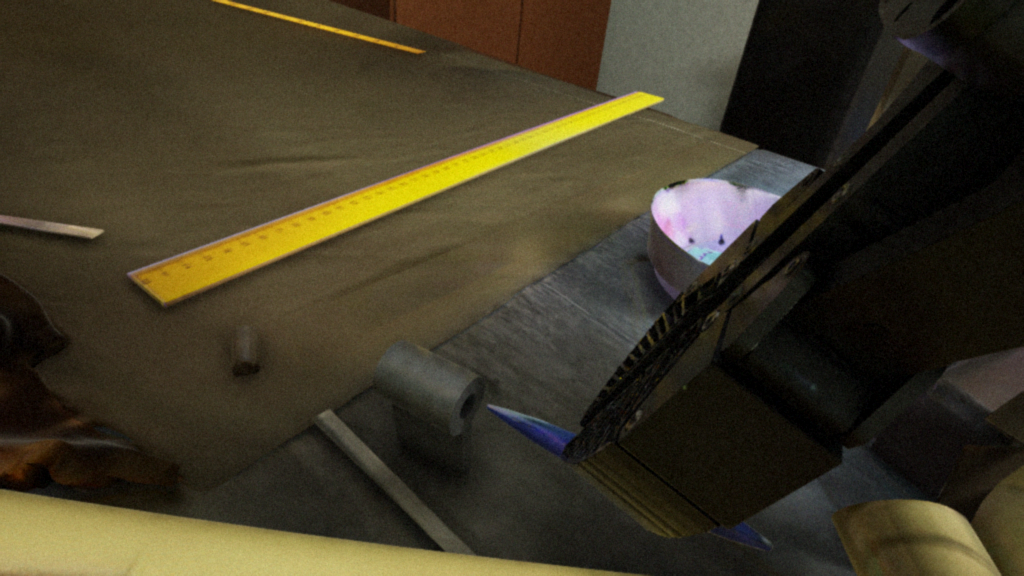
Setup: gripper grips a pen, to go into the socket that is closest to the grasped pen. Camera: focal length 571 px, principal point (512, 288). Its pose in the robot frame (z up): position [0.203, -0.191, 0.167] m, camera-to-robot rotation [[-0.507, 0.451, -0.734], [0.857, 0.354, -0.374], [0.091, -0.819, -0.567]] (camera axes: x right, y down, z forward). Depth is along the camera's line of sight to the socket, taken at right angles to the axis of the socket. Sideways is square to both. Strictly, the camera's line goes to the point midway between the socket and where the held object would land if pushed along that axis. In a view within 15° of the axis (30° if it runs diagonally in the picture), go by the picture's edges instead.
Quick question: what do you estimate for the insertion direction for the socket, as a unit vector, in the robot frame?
[0.00, -1.00, 0.00]
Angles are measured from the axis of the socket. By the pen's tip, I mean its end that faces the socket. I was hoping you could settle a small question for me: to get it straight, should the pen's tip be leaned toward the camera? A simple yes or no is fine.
No
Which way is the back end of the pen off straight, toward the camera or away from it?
Away from the camera, by 4°.
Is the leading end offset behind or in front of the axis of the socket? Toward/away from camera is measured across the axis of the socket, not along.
In front
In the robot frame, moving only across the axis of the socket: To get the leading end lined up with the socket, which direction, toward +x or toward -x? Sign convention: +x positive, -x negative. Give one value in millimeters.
0.9
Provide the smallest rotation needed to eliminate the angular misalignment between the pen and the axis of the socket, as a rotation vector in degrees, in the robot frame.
[3, 0, -3]
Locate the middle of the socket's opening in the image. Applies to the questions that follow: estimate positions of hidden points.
(467, 406)
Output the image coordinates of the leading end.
(487, 406)
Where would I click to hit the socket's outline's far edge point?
(472, 408)
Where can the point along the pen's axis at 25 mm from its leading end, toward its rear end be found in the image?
(560, 442)
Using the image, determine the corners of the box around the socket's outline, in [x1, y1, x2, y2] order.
[459, 393, 475, 419]
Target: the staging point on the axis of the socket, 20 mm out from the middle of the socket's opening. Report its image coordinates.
(523, 435)
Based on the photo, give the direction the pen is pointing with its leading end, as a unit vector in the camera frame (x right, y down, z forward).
[-0.88, -0.37, 0.31]
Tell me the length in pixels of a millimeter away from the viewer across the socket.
1.1
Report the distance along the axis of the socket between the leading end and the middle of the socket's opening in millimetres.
6.3 mm
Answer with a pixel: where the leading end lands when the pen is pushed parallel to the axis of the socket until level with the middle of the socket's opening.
(470, 397)
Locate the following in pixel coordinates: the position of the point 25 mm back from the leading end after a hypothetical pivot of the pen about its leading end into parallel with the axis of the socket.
(559, 443)
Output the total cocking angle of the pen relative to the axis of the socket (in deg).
4
